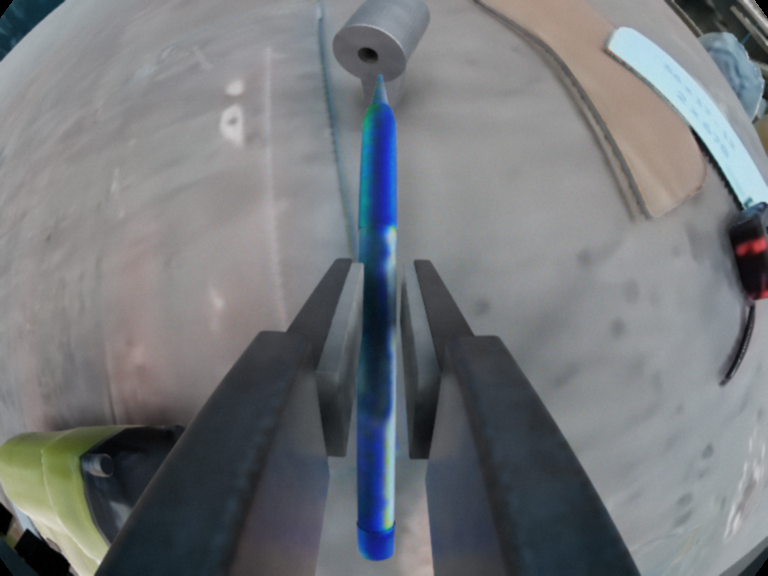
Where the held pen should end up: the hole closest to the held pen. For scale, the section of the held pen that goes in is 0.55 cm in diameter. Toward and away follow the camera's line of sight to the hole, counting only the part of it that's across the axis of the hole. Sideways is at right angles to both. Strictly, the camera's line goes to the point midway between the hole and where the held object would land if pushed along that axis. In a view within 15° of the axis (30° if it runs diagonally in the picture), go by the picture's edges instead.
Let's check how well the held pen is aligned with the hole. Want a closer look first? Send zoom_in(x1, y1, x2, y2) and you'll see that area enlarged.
zoom_in(310, 10, 440, 140)
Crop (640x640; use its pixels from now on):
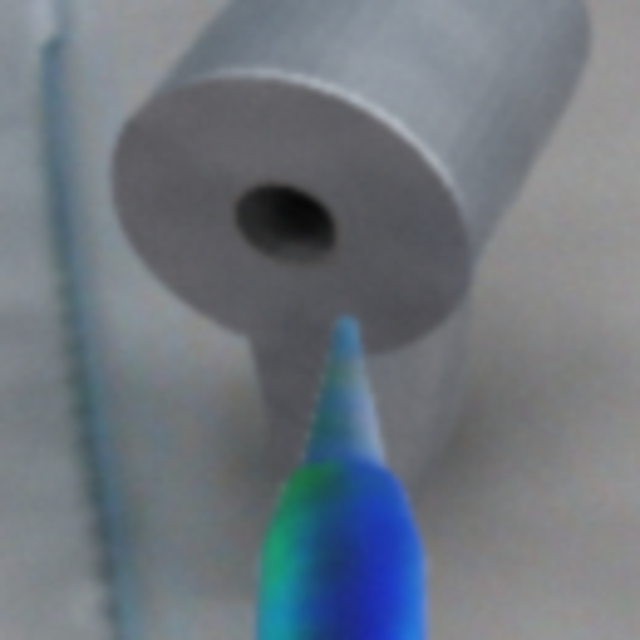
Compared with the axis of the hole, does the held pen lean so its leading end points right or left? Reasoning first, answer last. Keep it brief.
Leading end at [345, 323]
20 mm back along its center line: [341, 514]
If it were straight, that would be at [246, 501]
The difference has a component of 87.9 px right
At about 14.28 px/mm, that's 87.9 / 14.28 = 6.2 mm
Its back end leans asin(6.2 / 20) = 18° that way, so its leading end points left
=> left
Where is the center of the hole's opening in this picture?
[285, 224]
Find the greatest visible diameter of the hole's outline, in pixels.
106 px
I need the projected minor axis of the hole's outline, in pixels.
73 px
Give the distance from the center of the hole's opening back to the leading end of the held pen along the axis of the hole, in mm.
8.3 mm
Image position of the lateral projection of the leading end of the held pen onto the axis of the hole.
[245, 286]
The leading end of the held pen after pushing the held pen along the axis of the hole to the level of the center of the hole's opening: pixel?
[381, 260]
